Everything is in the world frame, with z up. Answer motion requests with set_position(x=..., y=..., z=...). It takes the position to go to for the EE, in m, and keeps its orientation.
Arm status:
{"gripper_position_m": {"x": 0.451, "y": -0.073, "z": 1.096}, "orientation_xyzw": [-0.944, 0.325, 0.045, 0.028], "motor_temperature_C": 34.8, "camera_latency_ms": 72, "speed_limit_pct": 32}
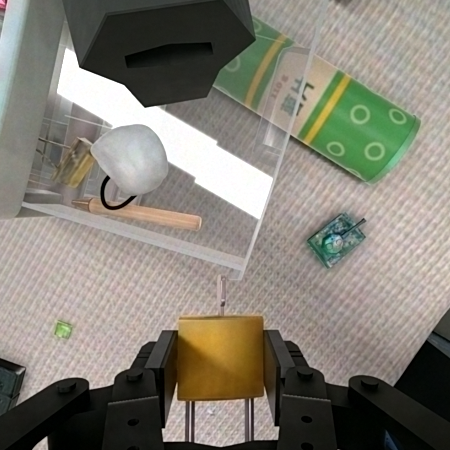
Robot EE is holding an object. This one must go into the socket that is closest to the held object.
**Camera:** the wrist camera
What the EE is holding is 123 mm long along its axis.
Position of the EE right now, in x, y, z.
{"x": 0.451, "y": -0.073, "z": 1.096}
